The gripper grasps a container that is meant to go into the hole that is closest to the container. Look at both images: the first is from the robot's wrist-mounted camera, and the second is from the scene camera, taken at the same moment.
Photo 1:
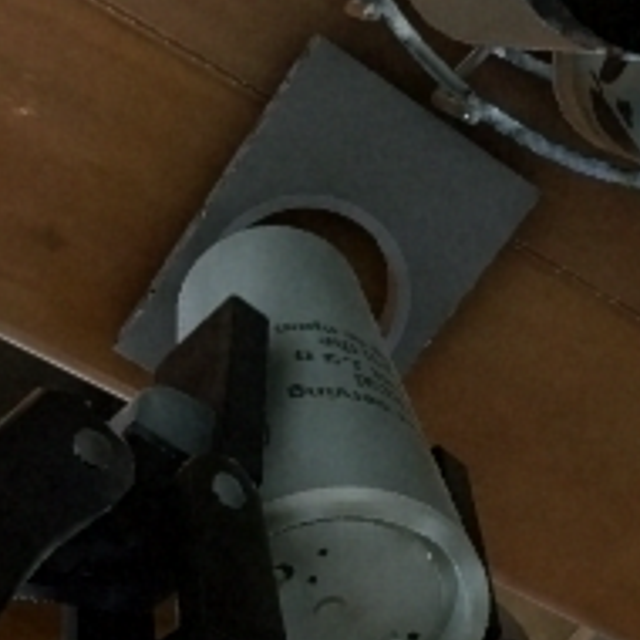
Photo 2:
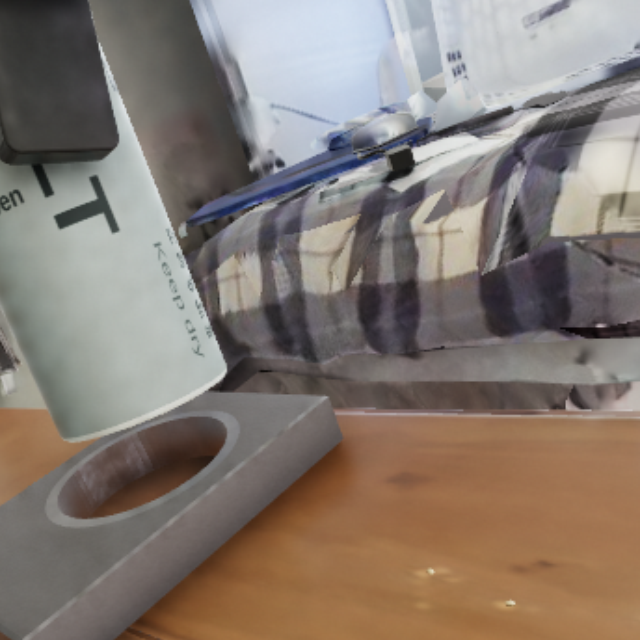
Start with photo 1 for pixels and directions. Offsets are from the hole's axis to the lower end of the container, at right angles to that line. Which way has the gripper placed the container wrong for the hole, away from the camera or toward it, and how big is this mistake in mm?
Toward the camera, 4.6 mm.

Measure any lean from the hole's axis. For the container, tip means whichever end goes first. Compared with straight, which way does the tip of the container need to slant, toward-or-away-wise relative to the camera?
Away from the camera

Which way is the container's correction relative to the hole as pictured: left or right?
Right

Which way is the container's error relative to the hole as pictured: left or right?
Left

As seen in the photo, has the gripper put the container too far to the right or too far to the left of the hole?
It has put it too far to the left.
